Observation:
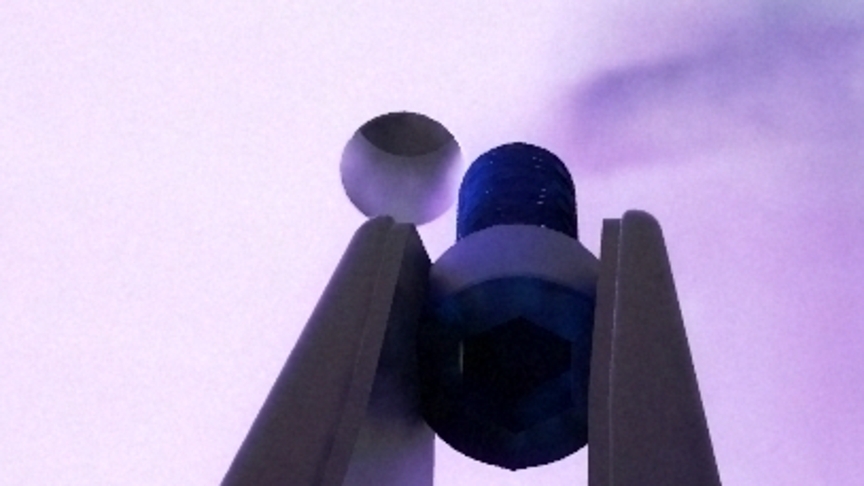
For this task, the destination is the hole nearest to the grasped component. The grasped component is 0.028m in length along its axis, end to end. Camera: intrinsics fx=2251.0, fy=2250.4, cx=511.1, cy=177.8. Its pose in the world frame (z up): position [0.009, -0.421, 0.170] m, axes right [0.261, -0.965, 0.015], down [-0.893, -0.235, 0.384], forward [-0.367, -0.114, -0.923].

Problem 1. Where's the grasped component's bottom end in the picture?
[517, 194]

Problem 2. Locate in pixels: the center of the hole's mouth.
[403, 170]

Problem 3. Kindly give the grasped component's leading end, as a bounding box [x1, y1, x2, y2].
[458, 138, 575, 248]

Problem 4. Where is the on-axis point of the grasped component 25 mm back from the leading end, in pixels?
[517, 353]

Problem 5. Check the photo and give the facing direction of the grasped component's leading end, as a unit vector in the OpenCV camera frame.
[0.00, -0.36, 0.93]

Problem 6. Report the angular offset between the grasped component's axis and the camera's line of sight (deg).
22 deg

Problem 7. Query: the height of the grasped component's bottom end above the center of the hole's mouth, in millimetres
9.3 mm

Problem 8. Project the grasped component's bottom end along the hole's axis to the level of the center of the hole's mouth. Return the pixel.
[514, 143]

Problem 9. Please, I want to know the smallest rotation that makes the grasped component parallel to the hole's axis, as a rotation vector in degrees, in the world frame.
[1, -1, 0]

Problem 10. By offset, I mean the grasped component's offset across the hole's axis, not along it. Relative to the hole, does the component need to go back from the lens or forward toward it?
Back from the lens, 2.2 mm.

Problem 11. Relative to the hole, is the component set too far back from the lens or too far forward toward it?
Too far forward toward the lens, 2.2 mm.

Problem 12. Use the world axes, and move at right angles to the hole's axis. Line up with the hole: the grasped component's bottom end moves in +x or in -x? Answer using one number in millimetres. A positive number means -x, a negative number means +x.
4.1

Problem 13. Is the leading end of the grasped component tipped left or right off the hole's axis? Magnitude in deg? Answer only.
Right, 1 deg

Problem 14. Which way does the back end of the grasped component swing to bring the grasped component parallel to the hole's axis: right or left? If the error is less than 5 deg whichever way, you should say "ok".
ok

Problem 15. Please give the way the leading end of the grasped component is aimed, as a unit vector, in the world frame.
[-0.02, -0.02, -1.00]

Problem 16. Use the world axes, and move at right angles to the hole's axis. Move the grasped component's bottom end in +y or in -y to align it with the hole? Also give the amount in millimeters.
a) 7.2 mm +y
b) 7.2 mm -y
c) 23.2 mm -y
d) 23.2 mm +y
a

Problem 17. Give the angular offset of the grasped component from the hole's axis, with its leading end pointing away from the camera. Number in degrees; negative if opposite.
1

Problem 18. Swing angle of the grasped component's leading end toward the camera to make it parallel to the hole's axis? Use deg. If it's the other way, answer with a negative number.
1

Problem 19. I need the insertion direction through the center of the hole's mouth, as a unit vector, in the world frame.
[0.00, 0.00, -1.00]
